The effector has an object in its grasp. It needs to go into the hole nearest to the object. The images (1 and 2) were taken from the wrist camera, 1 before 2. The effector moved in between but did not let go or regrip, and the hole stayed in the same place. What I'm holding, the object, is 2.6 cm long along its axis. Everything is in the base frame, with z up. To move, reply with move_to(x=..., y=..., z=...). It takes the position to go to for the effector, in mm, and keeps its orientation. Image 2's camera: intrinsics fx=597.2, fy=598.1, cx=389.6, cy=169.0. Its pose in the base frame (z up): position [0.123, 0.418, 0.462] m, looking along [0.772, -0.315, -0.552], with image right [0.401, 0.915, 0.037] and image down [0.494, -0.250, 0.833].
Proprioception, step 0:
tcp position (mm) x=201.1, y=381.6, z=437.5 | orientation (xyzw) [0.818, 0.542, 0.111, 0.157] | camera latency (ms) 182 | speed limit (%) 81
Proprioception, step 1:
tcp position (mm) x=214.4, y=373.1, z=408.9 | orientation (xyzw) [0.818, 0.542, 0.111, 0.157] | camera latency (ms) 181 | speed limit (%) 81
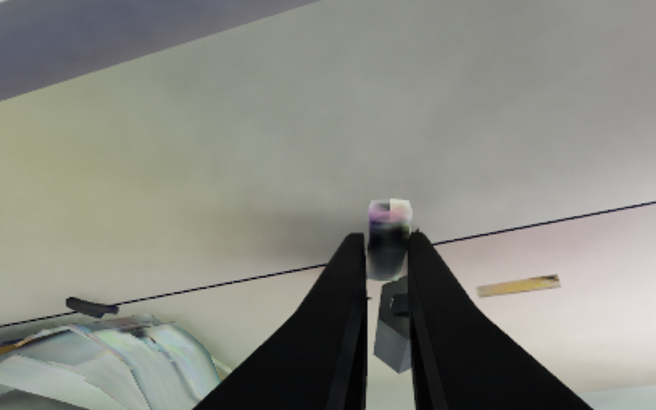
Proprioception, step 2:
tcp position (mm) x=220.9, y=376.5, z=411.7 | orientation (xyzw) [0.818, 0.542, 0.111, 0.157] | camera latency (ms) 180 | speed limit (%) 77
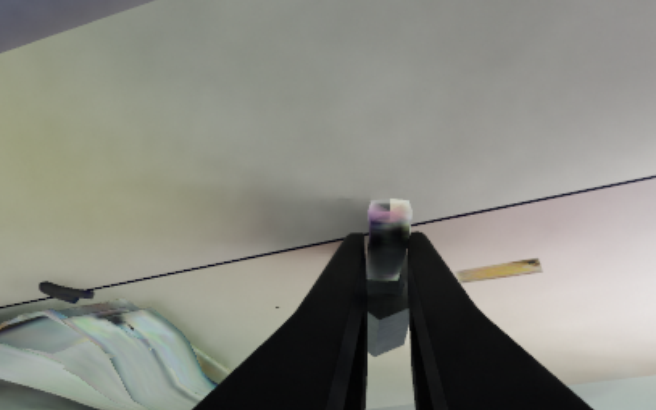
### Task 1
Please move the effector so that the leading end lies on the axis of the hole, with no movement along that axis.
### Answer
move_to(x=221.0, y=376.7, z=414.2)
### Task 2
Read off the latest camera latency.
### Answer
180 ms
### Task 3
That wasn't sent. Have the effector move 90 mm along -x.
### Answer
move_to(x=130.9, y=376.5, z=411.7)
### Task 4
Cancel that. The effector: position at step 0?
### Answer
x=201.1, y=381.6, z=437.5
